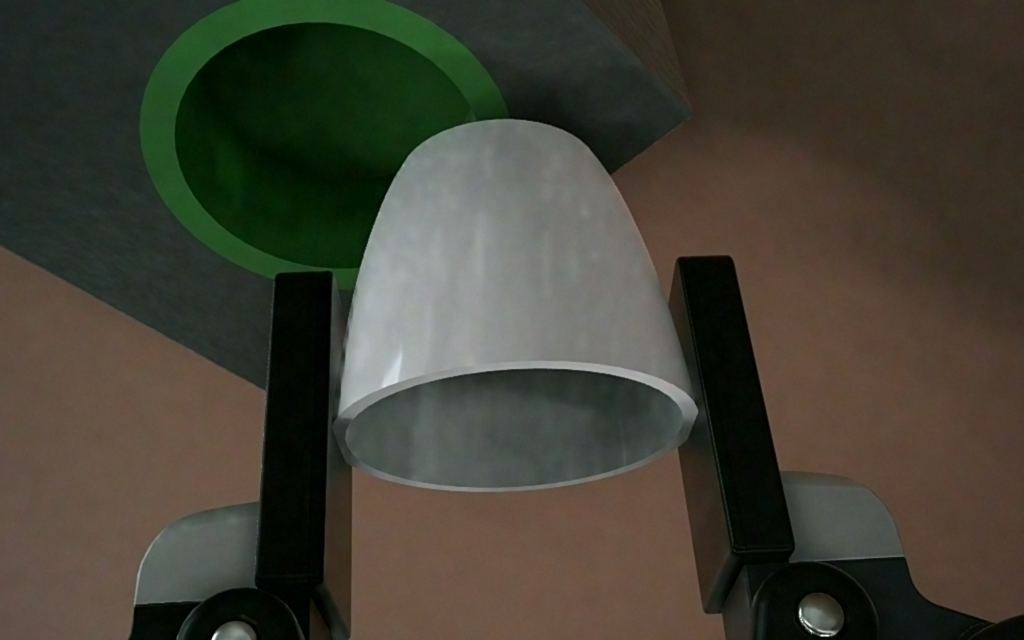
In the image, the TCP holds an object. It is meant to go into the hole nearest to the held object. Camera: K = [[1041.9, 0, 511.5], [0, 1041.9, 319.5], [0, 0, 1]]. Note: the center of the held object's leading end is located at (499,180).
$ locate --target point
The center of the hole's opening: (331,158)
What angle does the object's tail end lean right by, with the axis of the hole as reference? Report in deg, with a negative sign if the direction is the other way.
1.9
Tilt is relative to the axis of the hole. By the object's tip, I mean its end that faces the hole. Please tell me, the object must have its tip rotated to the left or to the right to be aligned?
To the right.
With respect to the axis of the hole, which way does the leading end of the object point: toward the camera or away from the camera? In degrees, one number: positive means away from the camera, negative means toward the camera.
-17.3
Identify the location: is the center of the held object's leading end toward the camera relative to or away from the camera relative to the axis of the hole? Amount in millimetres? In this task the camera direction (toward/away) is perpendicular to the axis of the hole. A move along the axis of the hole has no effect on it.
Toward, 3.1 mm
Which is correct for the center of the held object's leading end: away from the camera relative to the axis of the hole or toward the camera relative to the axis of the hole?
Toward
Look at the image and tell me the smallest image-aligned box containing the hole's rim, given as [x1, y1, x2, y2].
[174, 22, 482, 268]
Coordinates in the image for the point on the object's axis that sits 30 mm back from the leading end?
(511,389)
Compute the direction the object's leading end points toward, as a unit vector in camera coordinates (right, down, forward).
[-0.06, -0.89, 0.45]
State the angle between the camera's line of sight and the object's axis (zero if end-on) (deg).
55.9 degrees
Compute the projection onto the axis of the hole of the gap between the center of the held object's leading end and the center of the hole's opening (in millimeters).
7.5 mm
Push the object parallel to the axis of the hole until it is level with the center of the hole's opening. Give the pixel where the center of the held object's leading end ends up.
(496,146)
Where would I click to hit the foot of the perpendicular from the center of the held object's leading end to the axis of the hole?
(327,192)
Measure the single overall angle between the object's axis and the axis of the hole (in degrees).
17.4 degrees
